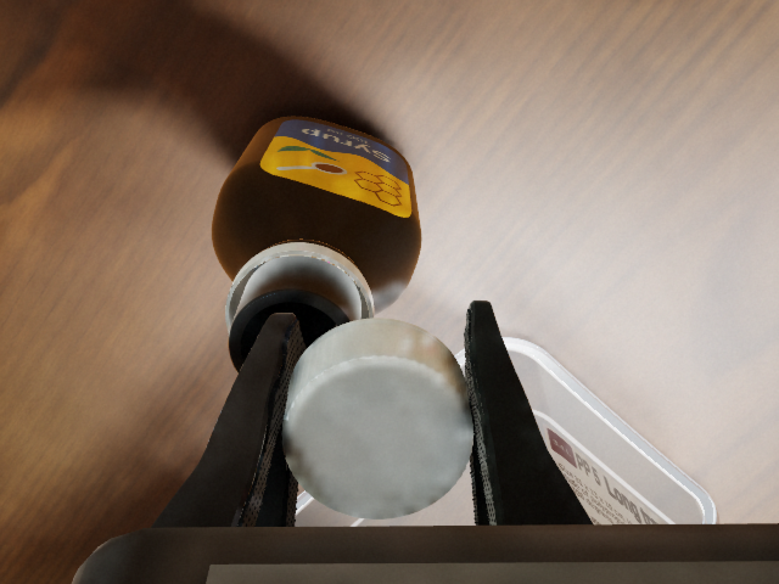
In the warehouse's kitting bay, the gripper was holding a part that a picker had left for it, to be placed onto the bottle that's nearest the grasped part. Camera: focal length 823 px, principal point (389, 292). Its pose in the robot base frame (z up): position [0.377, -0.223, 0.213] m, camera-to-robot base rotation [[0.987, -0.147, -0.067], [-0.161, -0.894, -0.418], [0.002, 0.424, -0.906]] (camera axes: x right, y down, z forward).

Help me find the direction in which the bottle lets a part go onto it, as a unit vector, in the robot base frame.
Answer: [0.00, 0.00, -1.00]
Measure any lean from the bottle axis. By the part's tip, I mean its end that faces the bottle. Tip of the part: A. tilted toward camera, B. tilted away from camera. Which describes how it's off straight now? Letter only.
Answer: B
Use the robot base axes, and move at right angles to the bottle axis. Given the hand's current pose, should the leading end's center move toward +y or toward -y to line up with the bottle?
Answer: +y
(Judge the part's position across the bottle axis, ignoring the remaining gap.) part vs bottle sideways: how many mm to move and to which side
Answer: 16 mm, left
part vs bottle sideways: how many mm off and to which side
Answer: 16 mm, right
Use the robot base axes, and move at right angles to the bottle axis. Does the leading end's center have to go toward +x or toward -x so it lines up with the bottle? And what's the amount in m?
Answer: -x, 0.016 m
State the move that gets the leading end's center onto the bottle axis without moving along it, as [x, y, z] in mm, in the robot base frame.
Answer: [-15.9, 3.1, 0.0]
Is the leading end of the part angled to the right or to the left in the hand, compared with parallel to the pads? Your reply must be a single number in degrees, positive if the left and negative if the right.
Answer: 1
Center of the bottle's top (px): (293, 349)
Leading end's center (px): (377, 399)
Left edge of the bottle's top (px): (226, 341)
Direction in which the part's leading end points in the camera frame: [-0.02, -0.36, 0.93]
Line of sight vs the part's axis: 29°
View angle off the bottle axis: 30°
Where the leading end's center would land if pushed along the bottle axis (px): (378, 351)
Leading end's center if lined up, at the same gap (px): (282, 397)
